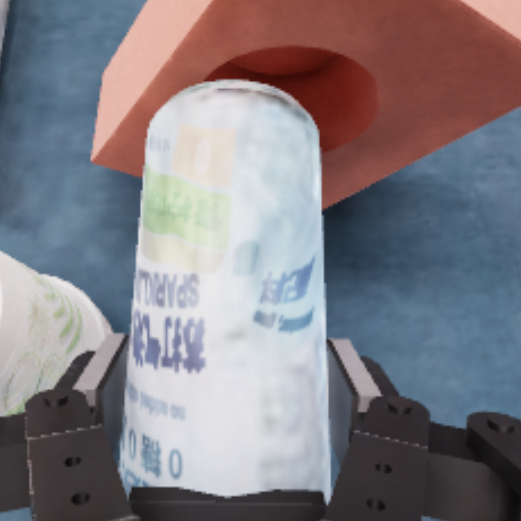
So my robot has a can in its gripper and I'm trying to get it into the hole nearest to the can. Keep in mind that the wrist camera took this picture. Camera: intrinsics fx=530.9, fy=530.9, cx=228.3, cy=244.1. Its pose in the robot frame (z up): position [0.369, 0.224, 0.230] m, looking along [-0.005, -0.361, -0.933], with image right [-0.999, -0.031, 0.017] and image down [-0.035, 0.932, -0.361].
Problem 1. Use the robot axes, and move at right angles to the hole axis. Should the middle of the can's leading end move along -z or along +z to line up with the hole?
+z
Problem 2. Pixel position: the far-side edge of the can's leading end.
[236, 159]
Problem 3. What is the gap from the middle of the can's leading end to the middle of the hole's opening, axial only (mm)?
1.2 mm
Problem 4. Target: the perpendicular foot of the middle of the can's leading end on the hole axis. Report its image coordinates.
[285, 114]
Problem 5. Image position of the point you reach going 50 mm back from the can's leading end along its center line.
[229, 271]
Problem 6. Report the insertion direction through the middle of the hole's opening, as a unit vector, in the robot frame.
[0.00, -1.00, 0.00]
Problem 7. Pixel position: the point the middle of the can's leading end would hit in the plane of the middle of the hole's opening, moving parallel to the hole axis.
[233, 120]
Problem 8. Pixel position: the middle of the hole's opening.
[285, 111]
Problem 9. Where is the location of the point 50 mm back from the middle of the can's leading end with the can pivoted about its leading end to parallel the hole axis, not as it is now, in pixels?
[228, 269]
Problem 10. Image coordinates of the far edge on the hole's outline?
[281, 158]
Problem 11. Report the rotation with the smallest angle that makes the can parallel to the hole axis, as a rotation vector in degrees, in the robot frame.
[2, 0, 0]
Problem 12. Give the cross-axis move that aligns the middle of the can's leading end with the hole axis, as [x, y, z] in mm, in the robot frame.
[-16.3, 0.0, 6.2]
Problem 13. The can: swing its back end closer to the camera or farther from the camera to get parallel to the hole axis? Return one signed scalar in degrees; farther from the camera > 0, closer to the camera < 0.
-2
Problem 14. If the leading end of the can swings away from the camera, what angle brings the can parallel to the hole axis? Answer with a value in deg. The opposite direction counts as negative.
2
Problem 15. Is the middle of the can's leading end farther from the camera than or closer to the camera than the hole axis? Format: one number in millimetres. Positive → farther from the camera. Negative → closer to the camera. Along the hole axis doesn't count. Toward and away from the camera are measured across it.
5.2
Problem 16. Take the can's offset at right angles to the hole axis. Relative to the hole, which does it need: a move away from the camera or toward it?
toward
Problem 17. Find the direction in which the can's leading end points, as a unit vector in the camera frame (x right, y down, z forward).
[0.03, -0.95, 0.32]
